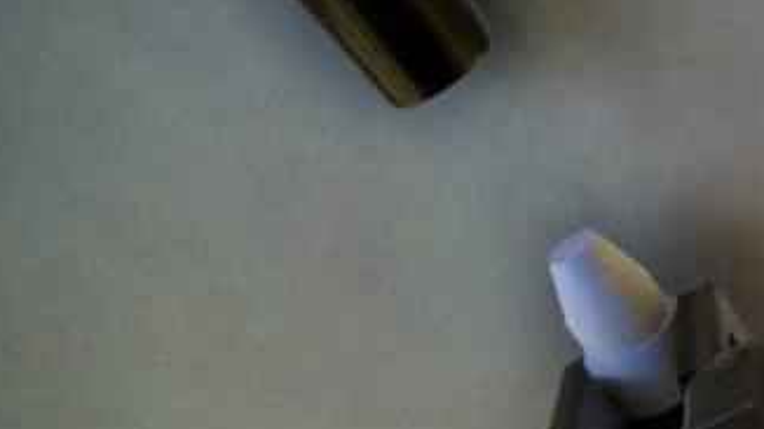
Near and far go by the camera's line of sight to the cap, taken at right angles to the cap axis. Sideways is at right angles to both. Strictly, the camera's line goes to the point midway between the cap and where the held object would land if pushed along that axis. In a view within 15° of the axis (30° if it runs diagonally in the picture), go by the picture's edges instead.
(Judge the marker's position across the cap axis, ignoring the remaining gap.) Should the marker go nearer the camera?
No
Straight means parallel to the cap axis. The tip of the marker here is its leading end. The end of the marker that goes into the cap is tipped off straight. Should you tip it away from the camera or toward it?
toward
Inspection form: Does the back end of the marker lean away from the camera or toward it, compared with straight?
The back end leans 6° toward the camera.
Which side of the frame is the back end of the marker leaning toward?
Left
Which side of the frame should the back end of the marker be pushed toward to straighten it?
Right
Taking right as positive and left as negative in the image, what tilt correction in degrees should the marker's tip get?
-2°
